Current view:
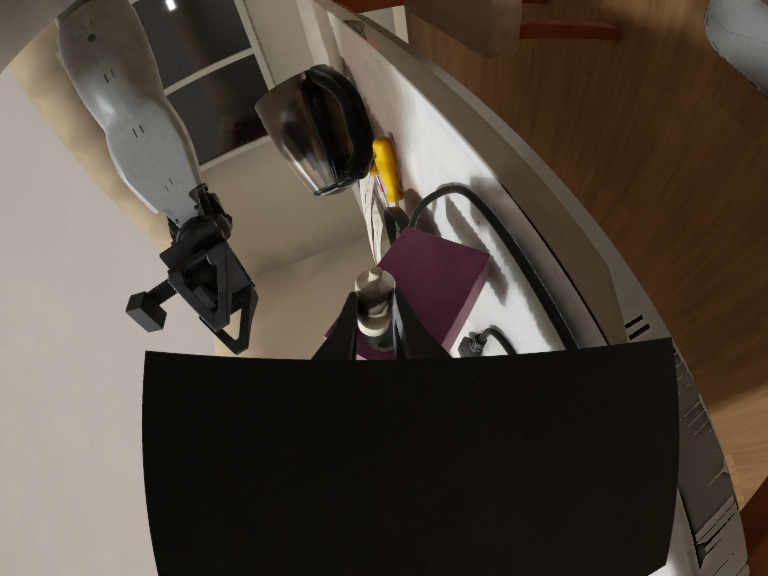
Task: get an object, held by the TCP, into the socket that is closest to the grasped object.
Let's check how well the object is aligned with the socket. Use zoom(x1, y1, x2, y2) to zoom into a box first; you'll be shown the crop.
zoom(300, 230, 450, 380)
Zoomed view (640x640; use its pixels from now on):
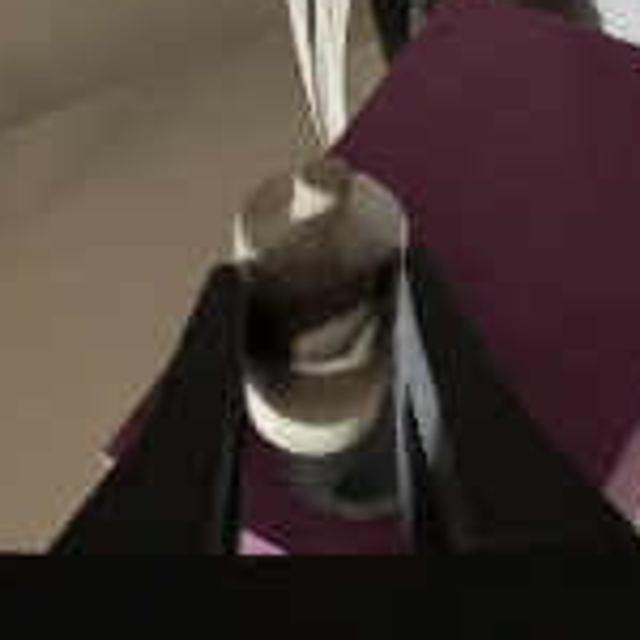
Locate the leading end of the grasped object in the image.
(312, 406)
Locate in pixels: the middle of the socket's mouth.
(366, 434)
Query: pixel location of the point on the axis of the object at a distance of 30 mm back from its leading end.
(321, 234)
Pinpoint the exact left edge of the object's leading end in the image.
(250, 419)
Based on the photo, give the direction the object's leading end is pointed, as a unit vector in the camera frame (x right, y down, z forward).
[-0.06, 0.70, 0.71]
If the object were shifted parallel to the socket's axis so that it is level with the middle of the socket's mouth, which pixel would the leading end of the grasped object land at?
(326, 440)
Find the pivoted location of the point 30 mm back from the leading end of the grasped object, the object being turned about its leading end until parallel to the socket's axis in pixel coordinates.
(256, 268)
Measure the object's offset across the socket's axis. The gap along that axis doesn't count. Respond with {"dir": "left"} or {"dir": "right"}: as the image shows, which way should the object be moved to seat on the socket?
{"dir": "right"}
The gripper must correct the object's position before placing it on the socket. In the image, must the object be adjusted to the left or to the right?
To the right
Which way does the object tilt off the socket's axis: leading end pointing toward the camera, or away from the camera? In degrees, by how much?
toward, 4 degrees
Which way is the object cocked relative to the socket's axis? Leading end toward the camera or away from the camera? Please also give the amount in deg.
toward, 4 degrees
